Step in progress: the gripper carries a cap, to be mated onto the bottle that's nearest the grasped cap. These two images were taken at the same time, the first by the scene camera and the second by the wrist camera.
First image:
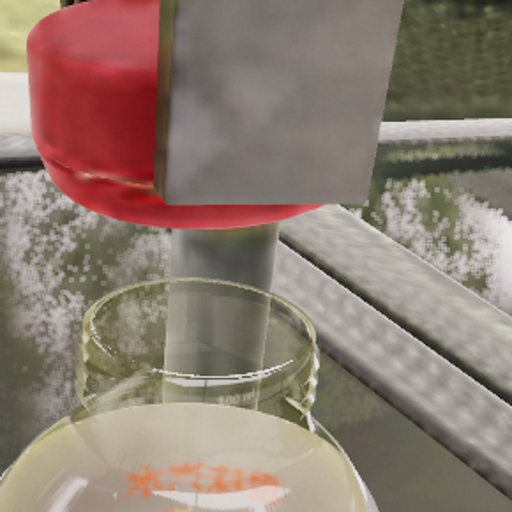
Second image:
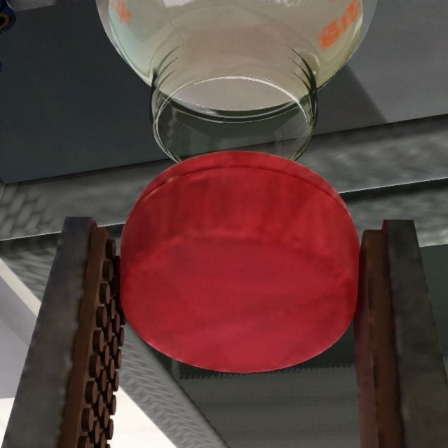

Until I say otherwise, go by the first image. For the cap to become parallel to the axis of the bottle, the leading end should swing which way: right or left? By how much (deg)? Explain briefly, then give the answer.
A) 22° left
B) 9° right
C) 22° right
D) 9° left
Leading end at x=213, y=169
10 mm back along its center line: x=205, y=93
If it were straight, that would be at x=218, y=92
The difference has a component of 12.7 px left
At about 8.7 px/mm, that's 12.7 / 8.7 = 1.5 mm
Its rear end leans asin(1.5 / 10) = 9° that way, so its leading end points right
Answer: D
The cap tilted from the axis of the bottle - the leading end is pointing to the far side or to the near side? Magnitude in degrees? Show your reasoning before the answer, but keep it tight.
If it were straight, the cap would be seen about 71° from end-on
It's seen about 67° from end-on
Its rear end leans 71 - 67 = 4° to the near side, so its leading end points to the far side
Answer: 4° to the far side
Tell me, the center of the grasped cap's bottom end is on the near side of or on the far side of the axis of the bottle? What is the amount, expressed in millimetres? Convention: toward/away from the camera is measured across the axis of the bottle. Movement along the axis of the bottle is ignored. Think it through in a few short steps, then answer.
The first image: leading end at x=213, y=169, bottle at x=204, y=324
The second image: leading end at x=240, y=228, bottle at x=233, y=131
Let g be the gap along the axis, d the offset away from the first image's camera, and s the offset to the right in the first image
s ≈ -0.2 mm
In the first image it looks 19.8 mm out along the axis: 0.89 g + 0.46 d = 19.8
In the second image it looks 1.6 mm across the axis (right is positive): 0.97 d - 0.26 s = 1.6
Solving: g = 21.4 mm, d = 1.6 mm
Answer: 1.6 mm to the far side
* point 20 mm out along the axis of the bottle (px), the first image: x=213, y=185
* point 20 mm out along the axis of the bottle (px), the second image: x=231, y=220
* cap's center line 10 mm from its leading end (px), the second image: x=238, y=273
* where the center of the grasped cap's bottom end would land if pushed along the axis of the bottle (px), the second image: x=241, y=132
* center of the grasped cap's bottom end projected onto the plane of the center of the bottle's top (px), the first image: x=202, y=319
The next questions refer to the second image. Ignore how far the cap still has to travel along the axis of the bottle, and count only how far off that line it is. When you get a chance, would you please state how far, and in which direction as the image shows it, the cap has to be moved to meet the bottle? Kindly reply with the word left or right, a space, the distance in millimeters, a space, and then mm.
left 1.6 mm
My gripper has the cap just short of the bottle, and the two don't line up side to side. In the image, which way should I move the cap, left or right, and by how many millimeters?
Left, 1.6 mm
